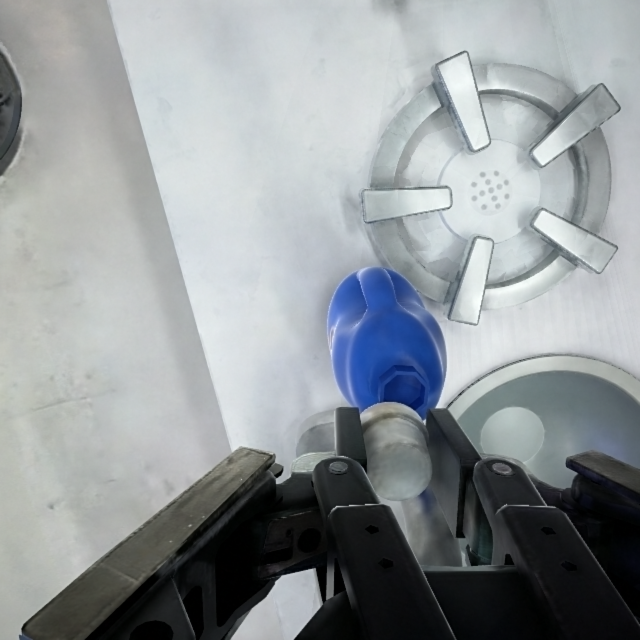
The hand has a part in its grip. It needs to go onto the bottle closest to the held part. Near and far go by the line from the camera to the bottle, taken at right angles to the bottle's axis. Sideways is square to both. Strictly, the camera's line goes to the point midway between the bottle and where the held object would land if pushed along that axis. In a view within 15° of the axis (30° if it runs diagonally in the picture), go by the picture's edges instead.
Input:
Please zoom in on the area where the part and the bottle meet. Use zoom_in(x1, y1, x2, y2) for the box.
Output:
zoom_in(310, 340, 480, 510)
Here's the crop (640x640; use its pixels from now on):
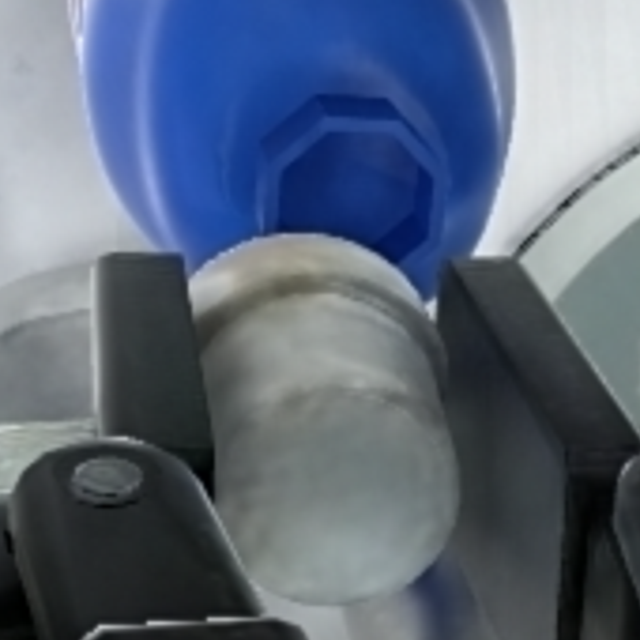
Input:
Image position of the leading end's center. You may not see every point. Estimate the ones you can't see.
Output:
(293, 363)
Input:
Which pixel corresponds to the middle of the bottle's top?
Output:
(355, 205)
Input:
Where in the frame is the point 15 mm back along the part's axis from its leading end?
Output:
(319, 444)
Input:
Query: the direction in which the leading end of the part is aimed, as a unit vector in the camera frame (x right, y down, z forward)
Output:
[-0.01, -0.22, 0.98]
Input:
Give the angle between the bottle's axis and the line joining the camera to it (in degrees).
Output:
22.5
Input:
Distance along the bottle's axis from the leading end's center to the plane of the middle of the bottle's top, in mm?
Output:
31.4 mm
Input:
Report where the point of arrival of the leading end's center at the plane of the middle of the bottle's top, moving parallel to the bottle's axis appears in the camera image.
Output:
(254, 231)
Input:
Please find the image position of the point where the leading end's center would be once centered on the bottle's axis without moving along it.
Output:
(413, 333)
